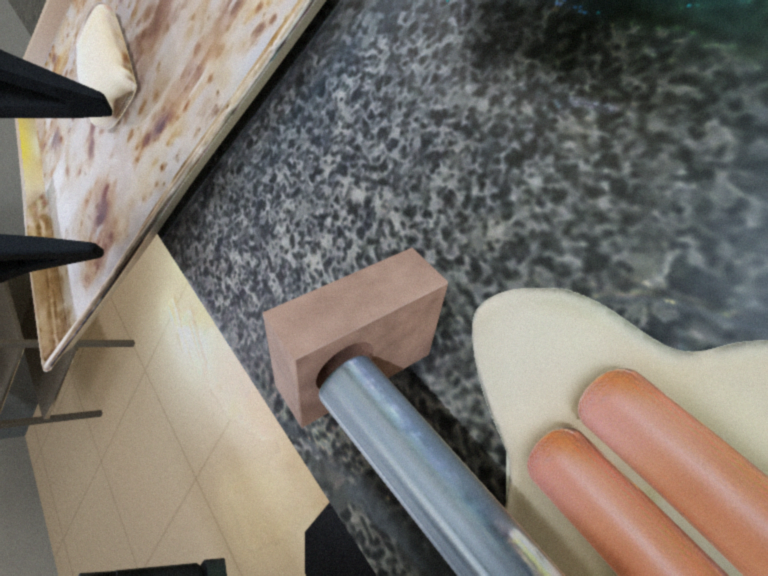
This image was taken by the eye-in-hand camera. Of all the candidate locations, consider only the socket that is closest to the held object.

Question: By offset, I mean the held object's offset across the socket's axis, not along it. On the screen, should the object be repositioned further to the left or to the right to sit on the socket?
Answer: It should be repositioned further to the right.
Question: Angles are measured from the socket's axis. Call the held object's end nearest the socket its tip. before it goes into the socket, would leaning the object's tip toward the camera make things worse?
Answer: yes
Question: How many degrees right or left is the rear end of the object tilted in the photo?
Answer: 3° right.
